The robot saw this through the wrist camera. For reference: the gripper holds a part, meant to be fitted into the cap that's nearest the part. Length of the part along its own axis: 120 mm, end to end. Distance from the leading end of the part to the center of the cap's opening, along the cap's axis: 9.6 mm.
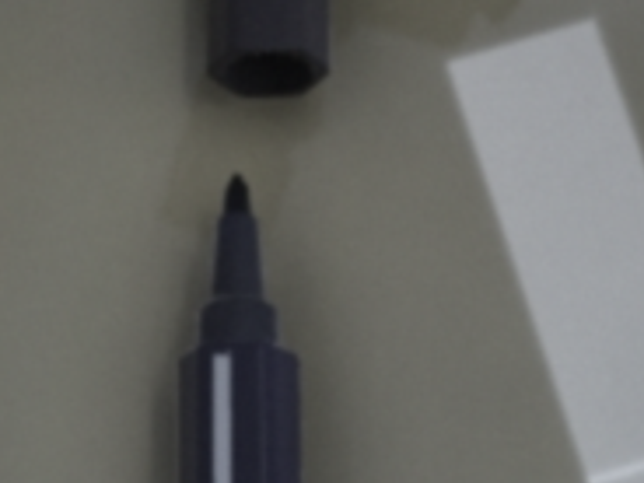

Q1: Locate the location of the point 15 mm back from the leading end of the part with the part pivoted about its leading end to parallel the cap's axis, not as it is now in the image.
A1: (236, 331)
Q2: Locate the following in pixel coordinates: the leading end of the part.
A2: (236, 172)
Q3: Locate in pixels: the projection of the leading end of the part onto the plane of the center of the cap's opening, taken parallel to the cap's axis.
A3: (237, 73)
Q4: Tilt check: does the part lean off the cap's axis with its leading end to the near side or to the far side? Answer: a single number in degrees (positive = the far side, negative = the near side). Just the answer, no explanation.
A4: 3
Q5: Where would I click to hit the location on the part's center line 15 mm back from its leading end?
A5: (238, 328)
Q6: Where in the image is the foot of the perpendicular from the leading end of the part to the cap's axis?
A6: (268, 173)
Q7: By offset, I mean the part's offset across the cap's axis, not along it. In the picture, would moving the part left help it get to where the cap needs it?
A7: No
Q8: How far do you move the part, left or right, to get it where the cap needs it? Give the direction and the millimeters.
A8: 2.9 mm right
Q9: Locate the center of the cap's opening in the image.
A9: (268, 74)
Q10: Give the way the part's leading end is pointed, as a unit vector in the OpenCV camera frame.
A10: [-0.01, -0.99, 0.16]
